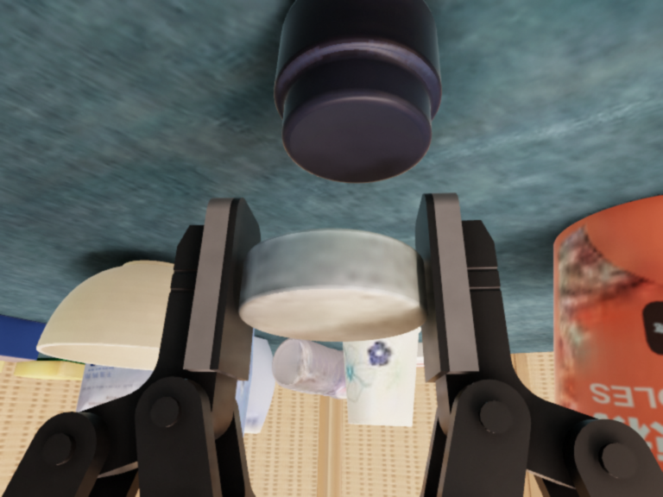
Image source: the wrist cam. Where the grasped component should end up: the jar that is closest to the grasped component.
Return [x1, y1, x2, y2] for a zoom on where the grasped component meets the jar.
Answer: [150, 10, 490, 350]
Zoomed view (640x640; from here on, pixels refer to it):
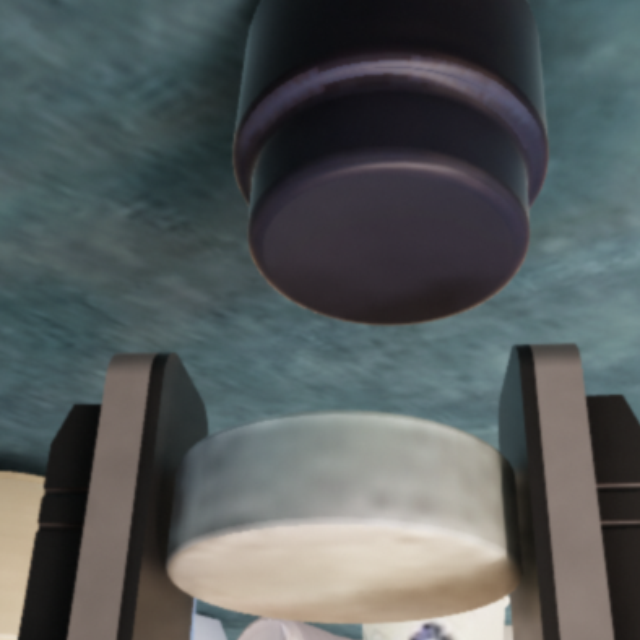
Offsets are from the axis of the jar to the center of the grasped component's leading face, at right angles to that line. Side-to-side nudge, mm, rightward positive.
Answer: 4.0 mm
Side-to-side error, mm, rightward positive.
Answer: -4.0 mm
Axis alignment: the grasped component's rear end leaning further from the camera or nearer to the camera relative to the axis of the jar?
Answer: nearer
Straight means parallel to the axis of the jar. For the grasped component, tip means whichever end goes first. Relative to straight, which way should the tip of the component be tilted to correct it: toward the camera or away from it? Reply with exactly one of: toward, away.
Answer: toward
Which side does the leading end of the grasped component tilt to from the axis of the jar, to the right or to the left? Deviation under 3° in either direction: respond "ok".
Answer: ok
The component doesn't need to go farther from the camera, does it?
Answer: No, it doesn't.
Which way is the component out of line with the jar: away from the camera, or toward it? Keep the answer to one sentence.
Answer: It is out of line away from the camera.
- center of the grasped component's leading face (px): (345, 484)
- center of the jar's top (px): (386, 259)
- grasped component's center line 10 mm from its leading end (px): (344, 564)
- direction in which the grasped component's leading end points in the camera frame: [0.02, -0.91, 0.42]
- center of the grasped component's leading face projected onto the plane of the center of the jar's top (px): (353, 296)
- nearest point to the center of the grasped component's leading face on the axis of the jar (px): (381, 459)
